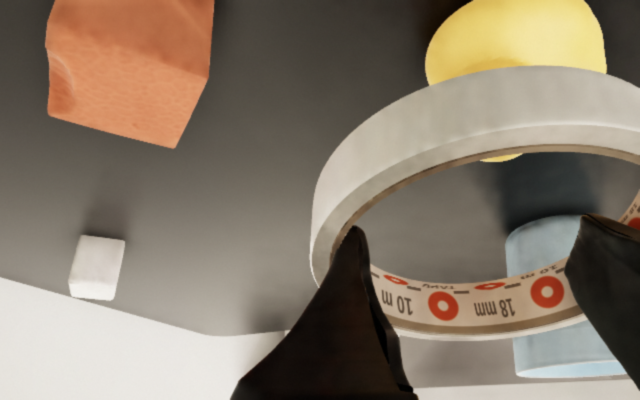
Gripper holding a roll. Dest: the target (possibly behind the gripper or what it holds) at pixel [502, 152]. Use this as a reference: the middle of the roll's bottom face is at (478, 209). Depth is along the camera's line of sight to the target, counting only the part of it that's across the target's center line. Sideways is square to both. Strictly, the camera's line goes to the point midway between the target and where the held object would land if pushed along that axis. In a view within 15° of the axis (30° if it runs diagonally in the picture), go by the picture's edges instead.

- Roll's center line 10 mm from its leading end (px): (487, 240)
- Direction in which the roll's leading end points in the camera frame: [0.03, -0.76, 0.65]
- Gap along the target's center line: 14.6 mm
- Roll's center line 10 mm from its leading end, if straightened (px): (486, 244)
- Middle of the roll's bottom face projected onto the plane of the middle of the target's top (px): (469, 163)
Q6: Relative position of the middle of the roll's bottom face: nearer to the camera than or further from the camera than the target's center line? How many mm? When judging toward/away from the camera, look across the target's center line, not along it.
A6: 2.0 mm further
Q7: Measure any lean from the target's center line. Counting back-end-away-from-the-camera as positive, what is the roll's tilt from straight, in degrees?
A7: -13 degrees
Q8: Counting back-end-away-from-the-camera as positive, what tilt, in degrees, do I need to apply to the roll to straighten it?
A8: 13 degrees
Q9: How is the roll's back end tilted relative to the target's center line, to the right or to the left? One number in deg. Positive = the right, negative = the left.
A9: 3
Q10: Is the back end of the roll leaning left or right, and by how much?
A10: Right, 3°
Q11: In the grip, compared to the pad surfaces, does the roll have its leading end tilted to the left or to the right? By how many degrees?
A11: 4° right
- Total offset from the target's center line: 9.1 mm
